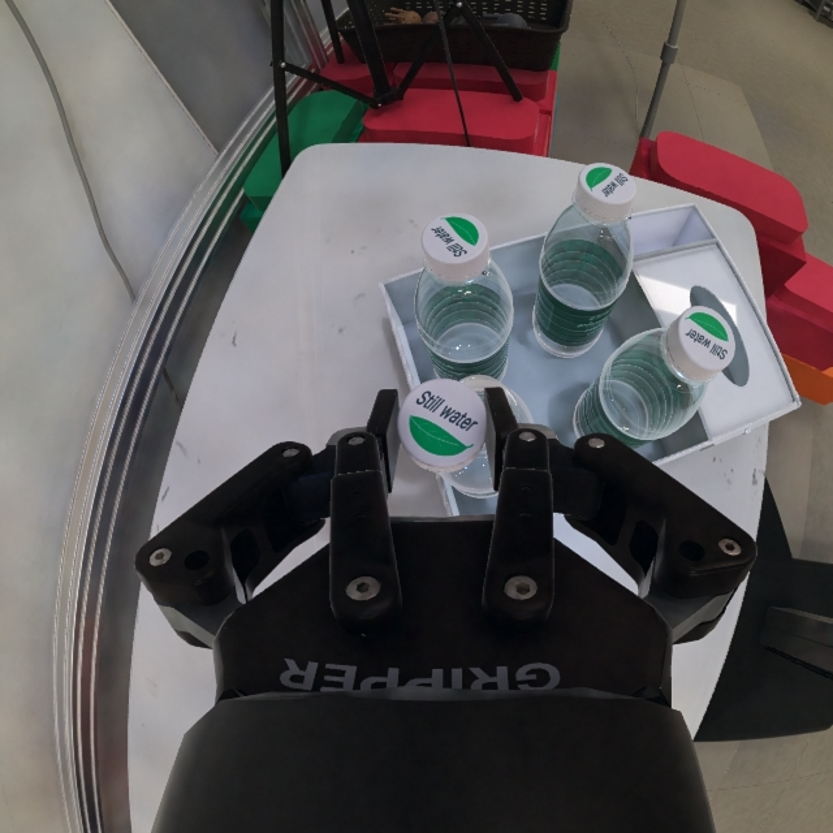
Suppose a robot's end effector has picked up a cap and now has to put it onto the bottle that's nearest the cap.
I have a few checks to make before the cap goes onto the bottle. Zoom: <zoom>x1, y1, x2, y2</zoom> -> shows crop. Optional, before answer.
<zoom>360, 330, 610, 580</zoom>
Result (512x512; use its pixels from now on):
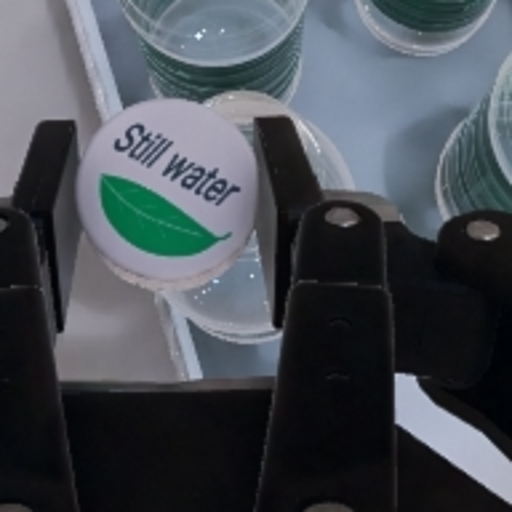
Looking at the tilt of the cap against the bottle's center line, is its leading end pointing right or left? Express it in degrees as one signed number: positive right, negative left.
-5.1
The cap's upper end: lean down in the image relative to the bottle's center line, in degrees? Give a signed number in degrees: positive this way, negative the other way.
1.3
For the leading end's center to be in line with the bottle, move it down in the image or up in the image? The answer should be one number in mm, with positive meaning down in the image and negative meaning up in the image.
-10.9
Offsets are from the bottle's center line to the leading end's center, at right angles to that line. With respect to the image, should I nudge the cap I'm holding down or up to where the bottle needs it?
up
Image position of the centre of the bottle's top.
[241, 151]
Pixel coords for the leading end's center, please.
[169, 202]
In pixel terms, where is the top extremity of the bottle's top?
[238, 88]
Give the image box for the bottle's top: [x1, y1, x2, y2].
[176, 89, 306, 216]
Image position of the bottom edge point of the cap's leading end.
[170, 291]
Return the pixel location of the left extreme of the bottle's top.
[175, 154]
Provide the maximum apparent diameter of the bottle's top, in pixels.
132 px
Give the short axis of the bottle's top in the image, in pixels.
126 px
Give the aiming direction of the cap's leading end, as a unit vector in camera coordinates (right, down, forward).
[0.07, 0.21, 0.98]
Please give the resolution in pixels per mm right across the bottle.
5.2
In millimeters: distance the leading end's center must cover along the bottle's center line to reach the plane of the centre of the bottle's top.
Hard to tell from nearly end-on: about 0 to 15 mm. A look from the side would help.
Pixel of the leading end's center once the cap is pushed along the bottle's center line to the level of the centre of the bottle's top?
[172, 209]
